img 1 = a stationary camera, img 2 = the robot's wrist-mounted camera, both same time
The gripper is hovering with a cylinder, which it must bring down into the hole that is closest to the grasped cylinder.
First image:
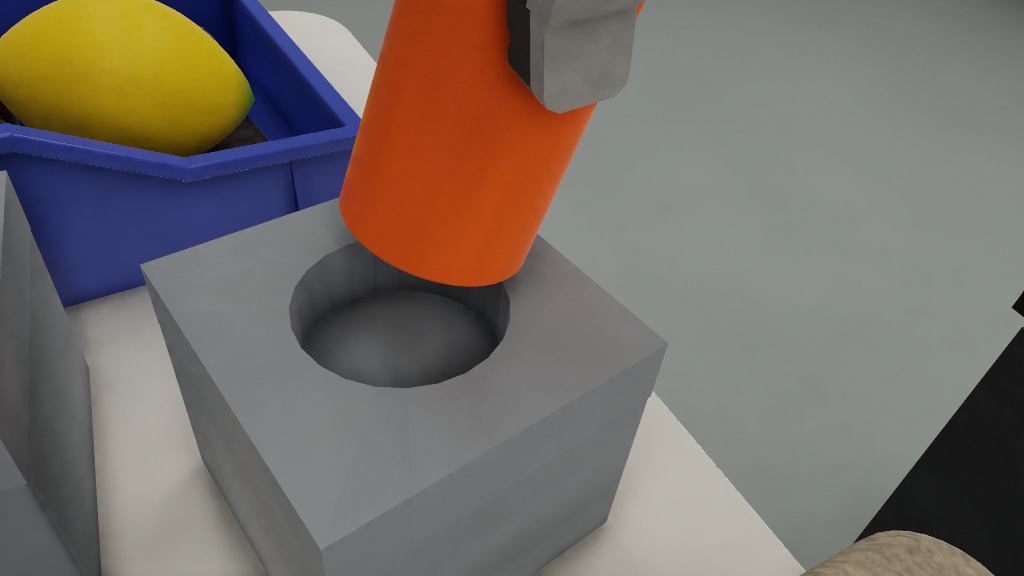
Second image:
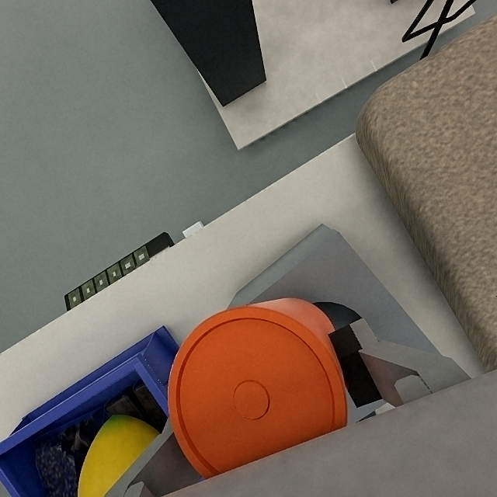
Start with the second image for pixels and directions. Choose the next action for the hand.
Swing the cylinder's tail end 5° right and 16° to the far side, pivoting on its leading end. Shift the cylinder 17.9 mm right and 8.1 mm to the far side. Then slide it straight in.
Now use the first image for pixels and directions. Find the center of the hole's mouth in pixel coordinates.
x=402, y=303
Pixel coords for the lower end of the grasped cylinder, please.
x=434, y=226
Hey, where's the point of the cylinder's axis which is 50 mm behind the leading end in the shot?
x=503, y=39
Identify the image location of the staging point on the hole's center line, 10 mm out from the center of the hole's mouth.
x=401, y=272
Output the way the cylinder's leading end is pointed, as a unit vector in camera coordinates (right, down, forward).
[-0.36, 0.76, 0.54]
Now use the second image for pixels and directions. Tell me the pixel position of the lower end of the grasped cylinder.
x=290, y=344
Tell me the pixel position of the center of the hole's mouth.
x=324, y=347
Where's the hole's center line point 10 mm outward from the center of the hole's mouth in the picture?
x=327, y=356
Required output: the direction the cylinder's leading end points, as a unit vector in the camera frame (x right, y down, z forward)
[0.25, 0.13, 0.96]
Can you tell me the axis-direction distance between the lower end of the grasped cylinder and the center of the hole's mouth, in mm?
9.7 mm
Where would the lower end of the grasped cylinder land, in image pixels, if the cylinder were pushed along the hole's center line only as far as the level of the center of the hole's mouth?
x=290, y=336
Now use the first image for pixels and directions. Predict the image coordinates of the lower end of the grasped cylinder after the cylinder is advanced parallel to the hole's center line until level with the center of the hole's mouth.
x=433, y=255
